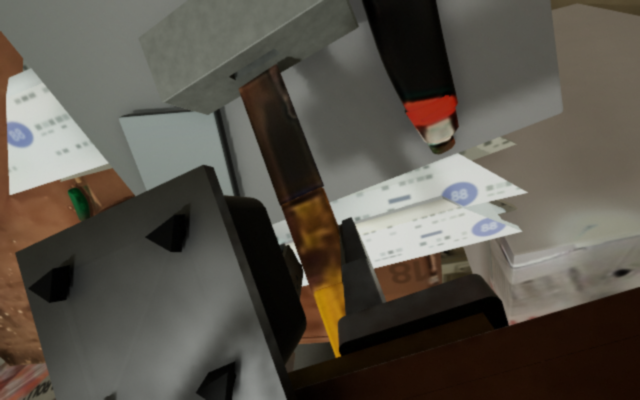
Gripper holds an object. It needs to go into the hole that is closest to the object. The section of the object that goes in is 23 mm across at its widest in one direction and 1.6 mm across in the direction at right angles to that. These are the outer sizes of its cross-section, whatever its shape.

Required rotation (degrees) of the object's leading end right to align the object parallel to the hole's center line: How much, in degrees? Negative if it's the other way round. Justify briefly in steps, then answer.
Leading end at [257, 77]
50 mm back along its center line: [292, 170]
If it were straight, that would be at [294, 173]
The difference has a component of 0.9 px left
At about 2.15 px/mm, that's 0.9 / 2.15 = 0.4 mm
Its back end leans asin(0.4 / 50) = 0° that way
So: 0

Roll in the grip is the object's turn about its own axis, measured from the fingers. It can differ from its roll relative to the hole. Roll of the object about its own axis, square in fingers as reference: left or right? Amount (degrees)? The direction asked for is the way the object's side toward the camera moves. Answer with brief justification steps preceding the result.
Across its leading end, its midline runs from [239, 88] to [276, 64]
Square in the fingers, that would run from [237, 87] to [277, 66]
So it's rolled about 9° left
So: 9° left

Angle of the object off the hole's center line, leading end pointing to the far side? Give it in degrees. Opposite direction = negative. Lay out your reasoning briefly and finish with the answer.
If it were straight, the object would be seen about 63° from end-on
It's seen about 56° from end-on
Its back end leans 63 - 56 = 7° to the near side, so its leading end points to the far side
So: +7

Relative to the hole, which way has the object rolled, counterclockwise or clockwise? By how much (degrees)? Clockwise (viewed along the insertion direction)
1° counterclockwise

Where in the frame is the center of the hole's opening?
[254, 65]

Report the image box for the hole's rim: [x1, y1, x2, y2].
[228, 48, 280, 80]

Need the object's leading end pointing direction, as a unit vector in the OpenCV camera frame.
[-0.35, -0.92, 0.16]

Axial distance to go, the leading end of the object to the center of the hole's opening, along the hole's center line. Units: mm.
7.3 mm

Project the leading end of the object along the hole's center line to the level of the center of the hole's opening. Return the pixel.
[252, 63]
